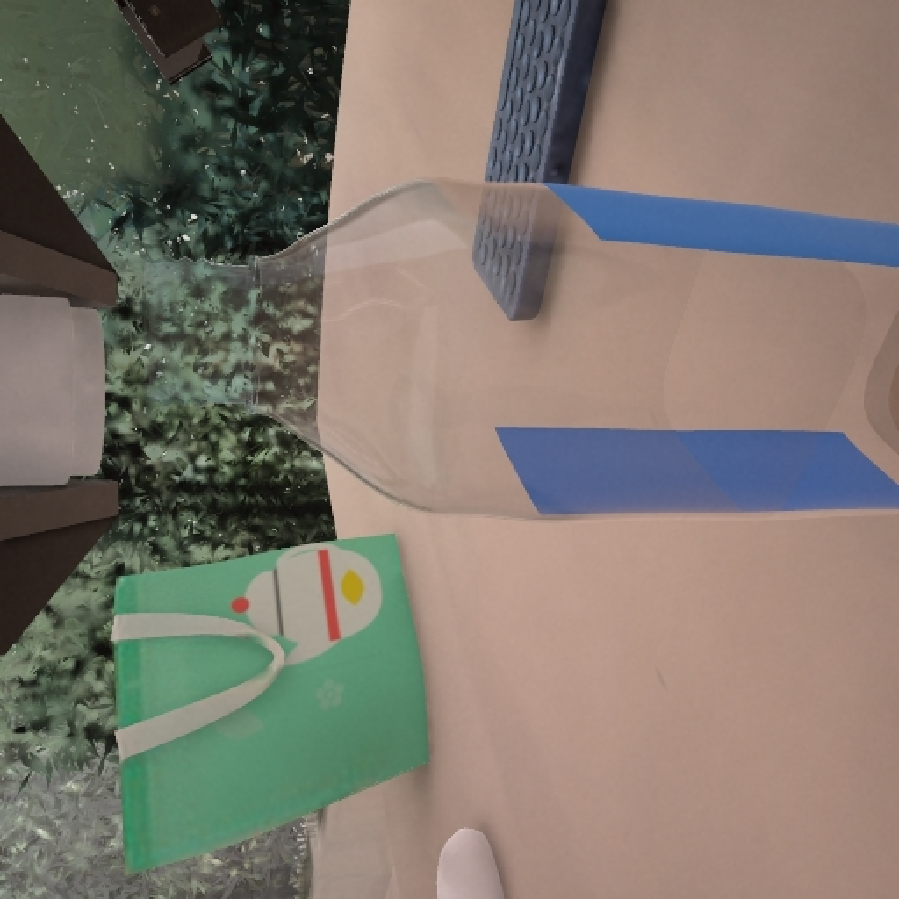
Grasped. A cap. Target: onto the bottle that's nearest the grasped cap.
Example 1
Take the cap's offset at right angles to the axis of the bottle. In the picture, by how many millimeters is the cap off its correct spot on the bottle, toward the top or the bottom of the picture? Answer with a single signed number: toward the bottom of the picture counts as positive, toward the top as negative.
+11.2 mm
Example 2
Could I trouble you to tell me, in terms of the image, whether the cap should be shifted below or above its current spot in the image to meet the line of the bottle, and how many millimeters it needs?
Above, 11.2 mm
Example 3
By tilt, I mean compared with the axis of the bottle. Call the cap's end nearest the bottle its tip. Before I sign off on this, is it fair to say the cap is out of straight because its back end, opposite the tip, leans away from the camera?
No
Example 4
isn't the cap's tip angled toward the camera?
no
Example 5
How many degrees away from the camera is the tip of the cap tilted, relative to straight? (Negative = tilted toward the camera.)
11°
